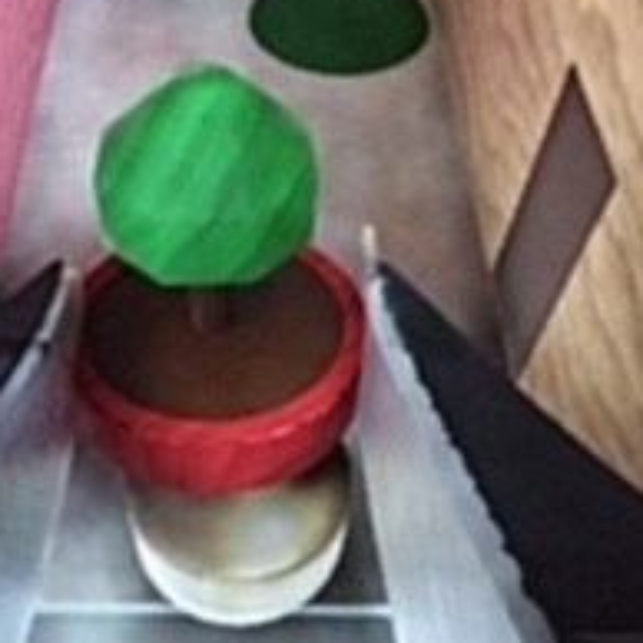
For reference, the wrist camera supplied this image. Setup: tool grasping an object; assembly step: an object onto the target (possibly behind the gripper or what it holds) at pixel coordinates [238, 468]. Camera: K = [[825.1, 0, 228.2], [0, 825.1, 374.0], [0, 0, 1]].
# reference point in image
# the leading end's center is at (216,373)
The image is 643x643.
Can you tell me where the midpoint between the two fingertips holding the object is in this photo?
(215,301)

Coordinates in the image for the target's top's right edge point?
(353,465)

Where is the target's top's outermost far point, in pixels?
(235,373)

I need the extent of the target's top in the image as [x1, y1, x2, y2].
[126, 374, 351, 576]

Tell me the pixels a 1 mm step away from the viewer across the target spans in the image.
6.9

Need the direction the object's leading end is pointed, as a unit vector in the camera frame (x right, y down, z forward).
[0.02, 0.66, 0.75]

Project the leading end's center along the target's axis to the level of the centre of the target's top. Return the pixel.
(217,394)

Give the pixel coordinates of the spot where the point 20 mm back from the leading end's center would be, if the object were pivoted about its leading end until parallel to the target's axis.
(213,273)

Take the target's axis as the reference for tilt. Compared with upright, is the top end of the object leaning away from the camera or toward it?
away

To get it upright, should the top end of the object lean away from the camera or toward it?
toward

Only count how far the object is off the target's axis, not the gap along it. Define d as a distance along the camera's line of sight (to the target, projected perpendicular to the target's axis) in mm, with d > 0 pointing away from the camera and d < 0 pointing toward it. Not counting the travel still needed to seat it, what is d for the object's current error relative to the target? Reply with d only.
11

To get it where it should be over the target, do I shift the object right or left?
right
